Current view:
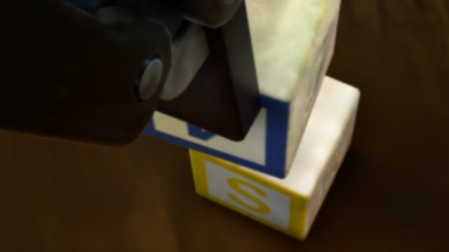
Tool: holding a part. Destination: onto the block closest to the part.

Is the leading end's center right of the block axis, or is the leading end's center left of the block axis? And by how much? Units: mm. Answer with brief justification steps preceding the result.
Leading end at (238, 91), block at (275, 115)
Gap along the axis ≈ 27.1 mm
Pushed straight on, it lands at (241, 150)
Its miss has a component of 34.9 px left
Scale that way ≈ 4.55 px/mm
Offset = 34.9 / 4.55 = 7.7 mm
Final answer: left, 7.7 mm
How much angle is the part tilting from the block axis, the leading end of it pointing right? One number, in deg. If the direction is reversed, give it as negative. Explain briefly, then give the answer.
Leading end at (238, 91)
10 mm back along its center line: (237, 65)
If it were straight, that would be at (236, 65)
The difference has a component of 0.2 px right
At about 5.45 px/mm, that's 0.2 / 5.45 = 0.0 mm
Its top leans asin(0.0 / 10) = 0° that way
Final answer: 0
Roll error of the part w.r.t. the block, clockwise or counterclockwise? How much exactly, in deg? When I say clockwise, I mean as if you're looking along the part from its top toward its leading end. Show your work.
Across its leading end, its midline runs from (166, 68) to (311, 114)
Matched to the block, that would run from (170, 62) to (308, 121)
So it's rolled about 6° counterclockwise
Final answer: counterclockwise, 6°
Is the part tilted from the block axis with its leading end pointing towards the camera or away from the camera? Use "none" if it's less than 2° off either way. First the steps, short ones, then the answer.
If it were straight, the part would be seen about 28° from end-on
It's seen about 29° from end-on
Its top leans 29 - 28 = 1° away from the camera, so its leading end points towards the camera
Final answer: none
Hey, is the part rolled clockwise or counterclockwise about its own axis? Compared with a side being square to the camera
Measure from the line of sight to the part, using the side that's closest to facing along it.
clockwise
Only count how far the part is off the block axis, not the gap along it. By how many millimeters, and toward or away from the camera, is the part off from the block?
8.3 mm toward the camera.
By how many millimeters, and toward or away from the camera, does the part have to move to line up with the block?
8.3 mm away from the camera.
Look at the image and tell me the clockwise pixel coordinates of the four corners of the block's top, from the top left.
(245, 40), (362, 88), (309, 199), (185, 144)
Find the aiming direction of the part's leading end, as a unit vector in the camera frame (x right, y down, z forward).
[-0.01, 0.50, 0.86]
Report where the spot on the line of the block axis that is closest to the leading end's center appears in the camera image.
(277, 53)
